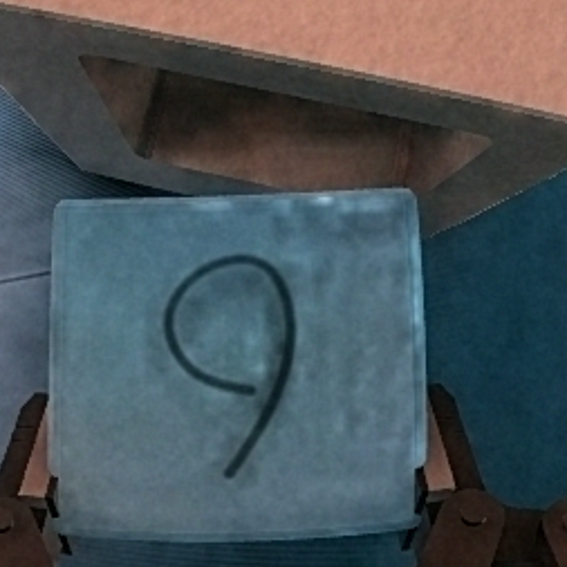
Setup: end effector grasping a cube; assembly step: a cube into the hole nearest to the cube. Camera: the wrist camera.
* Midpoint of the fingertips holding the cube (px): (237, 400)
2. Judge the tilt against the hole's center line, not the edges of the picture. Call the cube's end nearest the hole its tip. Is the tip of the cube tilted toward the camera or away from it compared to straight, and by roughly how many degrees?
Toward the camera, 4°
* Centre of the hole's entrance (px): (275, 151)
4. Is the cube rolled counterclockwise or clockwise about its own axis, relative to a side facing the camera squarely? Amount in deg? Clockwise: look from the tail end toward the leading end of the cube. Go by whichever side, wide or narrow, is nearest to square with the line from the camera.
0°
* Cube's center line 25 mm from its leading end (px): (238, 318)
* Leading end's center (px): (236, 212)
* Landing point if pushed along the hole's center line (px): (247, 164)
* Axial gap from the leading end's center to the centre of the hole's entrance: 12 mm
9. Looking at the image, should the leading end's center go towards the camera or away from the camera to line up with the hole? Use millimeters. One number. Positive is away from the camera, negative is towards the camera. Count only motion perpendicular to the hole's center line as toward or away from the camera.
-18
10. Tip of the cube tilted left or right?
Left
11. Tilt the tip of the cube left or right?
Right
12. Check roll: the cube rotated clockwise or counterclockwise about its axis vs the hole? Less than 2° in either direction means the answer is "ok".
ok
